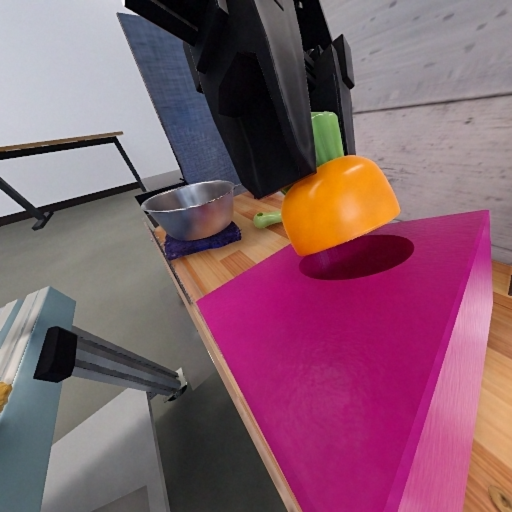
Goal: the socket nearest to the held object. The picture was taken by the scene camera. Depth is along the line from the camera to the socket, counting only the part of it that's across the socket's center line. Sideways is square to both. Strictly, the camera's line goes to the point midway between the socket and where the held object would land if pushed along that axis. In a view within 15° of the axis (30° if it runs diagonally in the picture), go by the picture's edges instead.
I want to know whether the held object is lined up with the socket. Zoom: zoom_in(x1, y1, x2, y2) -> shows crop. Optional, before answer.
zoom_in(260, 90, 510, 340)
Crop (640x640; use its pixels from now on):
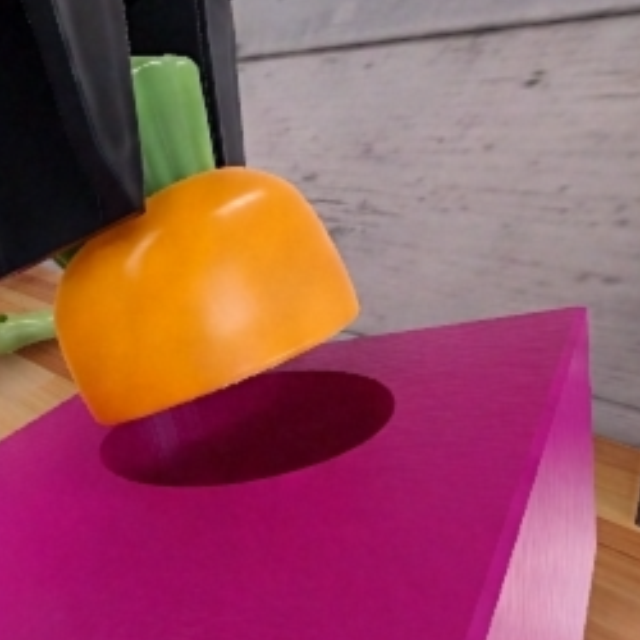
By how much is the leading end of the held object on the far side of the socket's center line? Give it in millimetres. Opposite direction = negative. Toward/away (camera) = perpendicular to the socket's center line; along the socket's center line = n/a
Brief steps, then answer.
Leading end at (210, 376), socket at (220, 420)
Gap along the axis ≈ 7.3 mm
Pushed straight in, it lands at (222, 417)
Its miss has a component of 1.9 px to the far side
Scale that way ≈ 2.41 px/mm
Offset = 1.9 / 2.41 = 0.8 mm
=> 0.8
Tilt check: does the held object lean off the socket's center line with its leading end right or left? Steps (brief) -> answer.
Leading end at (210, 376)
20 mm back along its center line: (153, 263)
If it were straight, that would be at (174, 249)
The difference has a component of 24.6 px left
At about 7.61 px/mm, that's 24.6 / 7.61 = 3.2 mm
Its rear end leans asin(3.2 / 20) = 9° that way, so its leading end points right
=> Right
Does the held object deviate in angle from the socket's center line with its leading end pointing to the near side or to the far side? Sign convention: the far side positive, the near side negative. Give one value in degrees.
-11
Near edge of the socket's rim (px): (238, 483)
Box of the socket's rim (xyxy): [99, 370, 394, 487]
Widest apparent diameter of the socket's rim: 301 px
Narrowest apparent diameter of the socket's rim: 103 px
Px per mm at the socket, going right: 7.3
